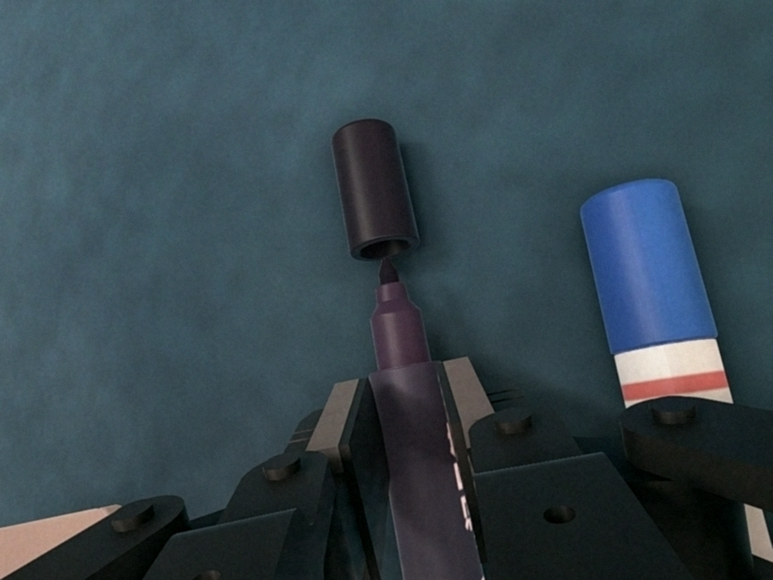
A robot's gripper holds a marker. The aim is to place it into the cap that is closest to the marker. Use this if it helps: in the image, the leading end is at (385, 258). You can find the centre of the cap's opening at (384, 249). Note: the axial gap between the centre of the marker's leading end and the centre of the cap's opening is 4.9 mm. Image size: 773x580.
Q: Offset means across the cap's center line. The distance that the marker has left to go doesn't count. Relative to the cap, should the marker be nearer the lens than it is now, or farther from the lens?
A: Farther

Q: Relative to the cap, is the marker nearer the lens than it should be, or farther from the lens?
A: Nearer

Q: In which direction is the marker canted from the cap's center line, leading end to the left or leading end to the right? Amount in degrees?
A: 1° right

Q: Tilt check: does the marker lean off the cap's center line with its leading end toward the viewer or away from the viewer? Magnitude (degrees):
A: 4° toward

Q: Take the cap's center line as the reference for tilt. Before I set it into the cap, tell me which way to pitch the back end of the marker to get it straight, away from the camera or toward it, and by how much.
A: Toward the camera by 4°

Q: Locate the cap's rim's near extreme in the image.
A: (383, 240)

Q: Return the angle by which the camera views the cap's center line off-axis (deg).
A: 71

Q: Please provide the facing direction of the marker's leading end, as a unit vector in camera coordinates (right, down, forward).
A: [-0.17, -0.97, 0.19]

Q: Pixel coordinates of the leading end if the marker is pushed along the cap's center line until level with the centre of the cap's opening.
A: (381, 239)
